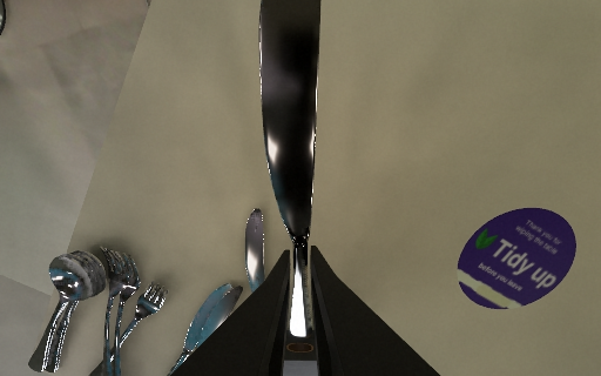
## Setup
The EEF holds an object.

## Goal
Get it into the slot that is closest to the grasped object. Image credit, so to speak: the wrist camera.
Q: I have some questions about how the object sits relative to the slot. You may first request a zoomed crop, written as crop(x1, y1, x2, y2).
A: crop(240, 256, 360, 376)
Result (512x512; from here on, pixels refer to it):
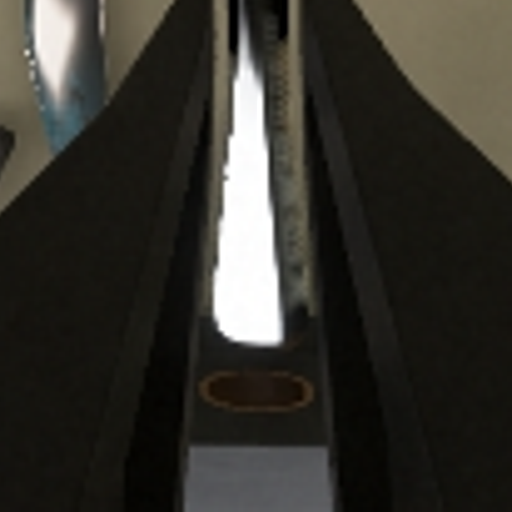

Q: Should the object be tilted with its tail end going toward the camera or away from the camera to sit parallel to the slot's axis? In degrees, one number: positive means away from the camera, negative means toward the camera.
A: 0

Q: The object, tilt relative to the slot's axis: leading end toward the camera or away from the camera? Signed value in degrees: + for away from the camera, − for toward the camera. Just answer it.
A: 0

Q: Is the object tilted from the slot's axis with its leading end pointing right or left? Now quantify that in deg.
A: left, 1°

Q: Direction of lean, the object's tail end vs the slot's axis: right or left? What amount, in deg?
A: right, 1°

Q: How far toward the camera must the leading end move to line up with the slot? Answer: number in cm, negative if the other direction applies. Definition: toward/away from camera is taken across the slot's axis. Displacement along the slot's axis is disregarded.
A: 0.4
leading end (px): x=259, y=346
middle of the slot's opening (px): x=256, y=390
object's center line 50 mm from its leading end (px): x=258, y=211
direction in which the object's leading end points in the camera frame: [0.00, 0.85, 0.53]
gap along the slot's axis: 0.8 cm
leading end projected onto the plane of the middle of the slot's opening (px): x=259, y=362
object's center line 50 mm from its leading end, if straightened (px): x=254, y=214
